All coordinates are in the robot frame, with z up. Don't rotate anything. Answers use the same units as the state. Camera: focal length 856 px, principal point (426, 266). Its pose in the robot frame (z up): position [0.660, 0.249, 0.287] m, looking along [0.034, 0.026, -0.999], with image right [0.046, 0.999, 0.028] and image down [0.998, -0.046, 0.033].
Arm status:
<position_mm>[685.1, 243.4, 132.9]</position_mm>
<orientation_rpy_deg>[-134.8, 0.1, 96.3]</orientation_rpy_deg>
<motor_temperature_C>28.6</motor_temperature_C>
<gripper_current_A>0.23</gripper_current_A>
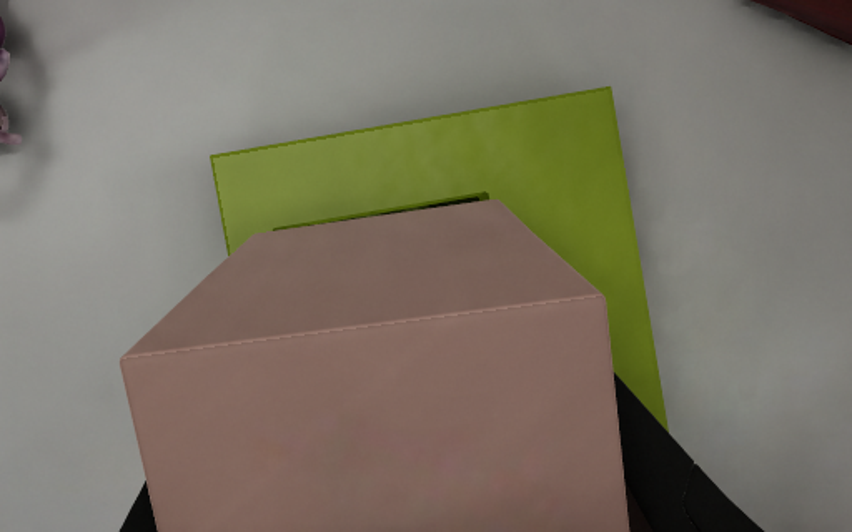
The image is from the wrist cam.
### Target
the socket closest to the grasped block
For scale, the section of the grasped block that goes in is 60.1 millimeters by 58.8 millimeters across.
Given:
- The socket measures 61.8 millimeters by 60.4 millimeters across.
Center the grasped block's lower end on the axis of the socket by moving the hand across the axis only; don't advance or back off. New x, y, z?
[683.7, 244.7, 132.9]
